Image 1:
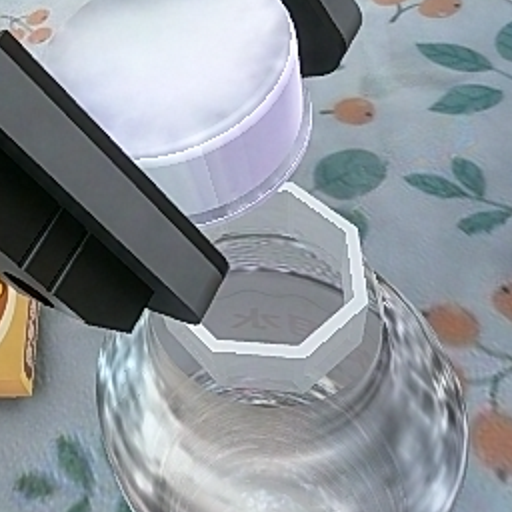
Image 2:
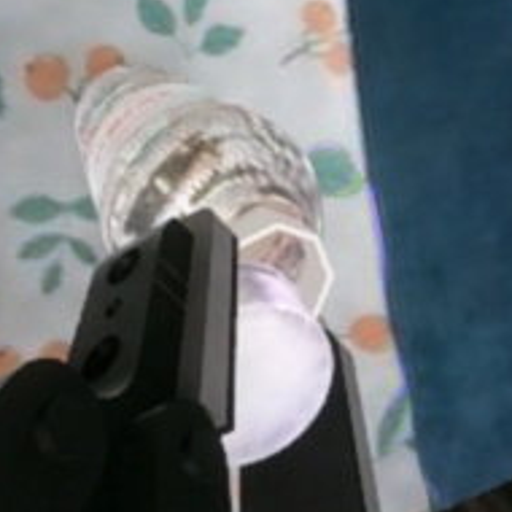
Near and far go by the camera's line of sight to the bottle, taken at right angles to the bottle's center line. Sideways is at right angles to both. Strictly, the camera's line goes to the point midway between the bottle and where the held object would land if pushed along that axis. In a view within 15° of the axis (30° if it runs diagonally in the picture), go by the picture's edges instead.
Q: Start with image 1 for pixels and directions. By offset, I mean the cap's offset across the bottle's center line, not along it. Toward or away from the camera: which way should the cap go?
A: Toward the camera
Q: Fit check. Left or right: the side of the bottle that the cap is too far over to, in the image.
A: Left
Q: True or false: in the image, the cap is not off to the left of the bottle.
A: False
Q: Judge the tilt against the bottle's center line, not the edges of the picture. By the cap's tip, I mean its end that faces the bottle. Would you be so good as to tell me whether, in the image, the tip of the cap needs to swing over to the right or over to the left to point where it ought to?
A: It needs to swing 6° over to the left.
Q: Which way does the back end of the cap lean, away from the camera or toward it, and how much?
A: Toward the camera, 3 degrees.
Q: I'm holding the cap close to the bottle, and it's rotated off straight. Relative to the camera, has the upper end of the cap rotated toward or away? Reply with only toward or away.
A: toward
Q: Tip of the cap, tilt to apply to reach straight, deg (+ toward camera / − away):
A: 3°
